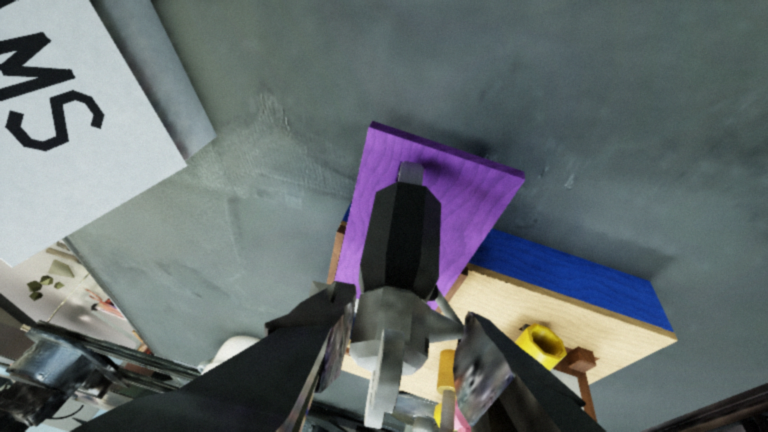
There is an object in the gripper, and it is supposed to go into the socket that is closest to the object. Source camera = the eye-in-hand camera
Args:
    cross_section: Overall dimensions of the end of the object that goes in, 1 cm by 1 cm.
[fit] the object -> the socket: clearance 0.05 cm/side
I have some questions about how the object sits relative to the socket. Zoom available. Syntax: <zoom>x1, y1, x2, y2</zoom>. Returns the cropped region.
<zoom>350, 100, 500, 250</zoom>
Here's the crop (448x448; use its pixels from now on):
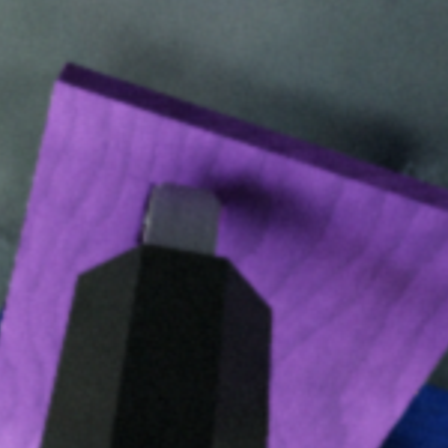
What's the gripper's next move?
Swing the object's rear end 6 deg left and 6 deg closer to the camera, pivoting on its leading end. Turn it 6 deg clockwise, as seen from its rear end. Move the object 0.7 cm farther from the camera. Then push it straight in.
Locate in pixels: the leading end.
(183, 202)
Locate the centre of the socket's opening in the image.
(178, 227)
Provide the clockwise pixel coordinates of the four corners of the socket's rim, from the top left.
(153, 186), (224, 210), (201, 266), (134, 243)
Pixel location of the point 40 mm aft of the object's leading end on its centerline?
(156, 410)
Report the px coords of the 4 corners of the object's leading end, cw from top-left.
(161, 177), (215, 187), (204, 227), (153, 217)
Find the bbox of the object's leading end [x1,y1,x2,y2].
[153, 177, 215, 227]
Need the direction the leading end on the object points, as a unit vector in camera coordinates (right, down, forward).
[0.14, -0.75, 0.65]
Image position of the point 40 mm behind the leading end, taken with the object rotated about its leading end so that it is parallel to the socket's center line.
(130, 380)
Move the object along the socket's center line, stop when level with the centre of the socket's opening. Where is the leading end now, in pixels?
(187, 189)
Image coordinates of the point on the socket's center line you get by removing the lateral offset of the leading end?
(174, 241)
